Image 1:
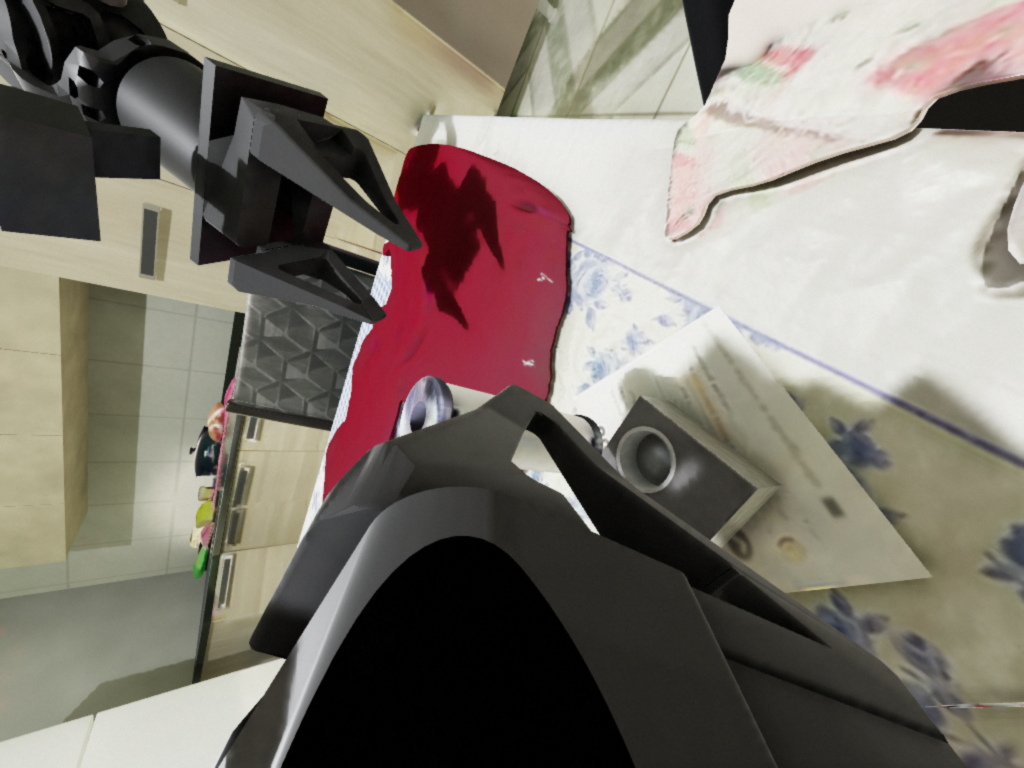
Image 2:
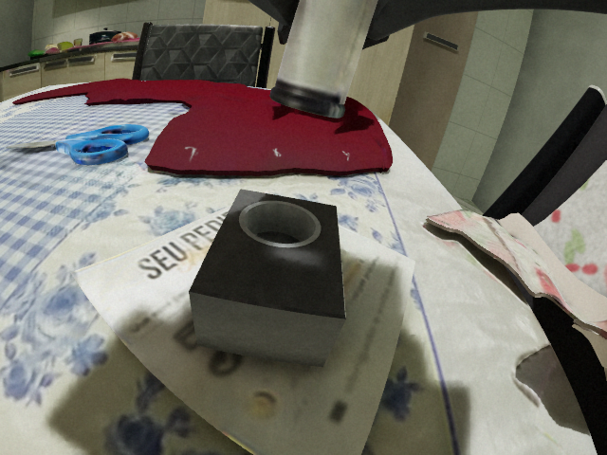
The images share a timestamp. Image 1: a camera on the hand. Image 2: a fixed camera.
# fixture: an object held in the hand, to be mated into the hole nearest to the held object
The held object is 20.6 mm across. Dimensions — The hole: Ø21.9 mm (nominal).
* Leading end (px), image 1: (578, 445)
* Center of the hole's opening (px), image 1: (643, 459)
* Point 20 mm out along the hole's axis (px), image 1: (612, 459)
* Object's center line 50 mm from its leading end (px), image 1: (451, 423)
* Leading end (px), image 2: (306, 106)
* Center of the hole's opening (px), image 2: (280, 221)
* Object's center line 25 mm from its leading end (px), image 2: (332, 20)
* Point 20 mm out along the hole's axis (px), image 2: (290, 160)
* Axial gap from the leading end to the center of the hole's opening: 34.5 mm
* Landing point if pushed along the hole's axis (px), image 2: (286, 213)
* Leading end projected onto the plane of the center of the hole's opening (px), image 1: (636, 447)
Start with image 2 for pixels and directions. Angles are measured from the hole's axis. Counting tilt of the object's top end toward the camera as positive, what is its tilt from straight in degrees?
-3°
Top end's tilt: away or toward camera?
away
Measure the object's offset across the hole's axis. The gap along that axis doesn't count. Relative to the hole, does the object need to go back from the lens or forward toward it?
Forward toward the lens, 5.2 mm.
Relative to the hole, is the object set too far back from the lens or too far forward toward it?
Too far back from the lens, 5.2 mm.
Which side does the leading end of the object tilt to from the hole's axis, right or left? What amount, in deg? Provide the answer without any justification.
Left, 5°
